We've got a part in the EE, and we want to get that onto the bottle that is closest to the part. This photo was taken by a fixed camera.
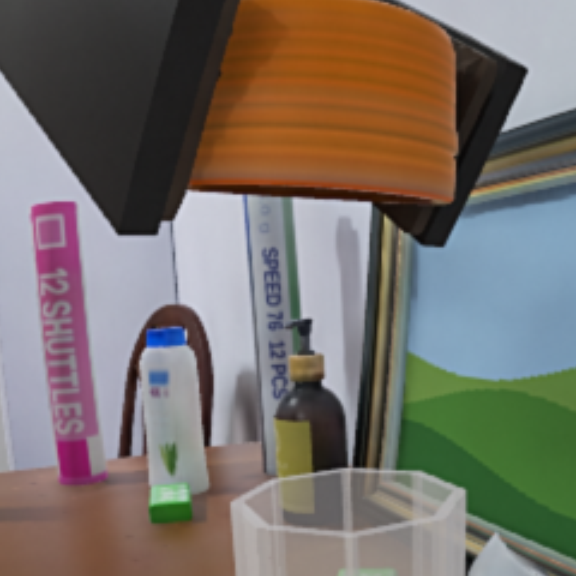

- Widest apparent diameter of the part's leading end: 289 px
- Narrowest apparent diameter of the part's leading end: 13 px
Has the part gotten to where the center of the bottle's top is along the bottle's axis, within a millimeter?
No
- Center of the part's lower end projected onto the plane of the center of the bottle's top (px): (328, 493)
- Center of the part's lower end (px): (309, 193)
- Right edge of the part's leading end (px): (451, 204)
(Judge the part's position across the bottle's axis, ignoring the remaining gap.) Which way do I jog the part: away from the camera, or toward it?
toward
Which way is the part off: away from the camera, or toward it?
away
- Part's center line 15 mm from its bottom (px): (314, 62)
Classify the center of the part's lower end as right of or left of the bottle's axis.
Left
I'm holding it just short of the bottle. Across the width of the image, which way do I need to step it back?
To the right.
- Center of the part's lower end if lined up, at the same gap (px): (329, 189)
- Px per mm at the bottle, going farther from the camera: 2.5
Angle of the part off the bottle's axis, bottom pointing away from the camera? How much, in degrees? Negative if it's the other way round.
+5.7
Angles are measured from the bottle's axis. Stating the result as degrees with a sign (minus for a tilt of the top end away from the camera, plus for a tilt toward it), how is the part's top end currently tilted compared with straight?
+5.7°
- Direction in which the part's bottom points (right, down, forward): [-0.04, 0.97, 0.25]
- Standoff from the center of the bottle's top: 34 mm
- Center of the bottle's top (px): (348, 497)
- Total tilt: 9.5°
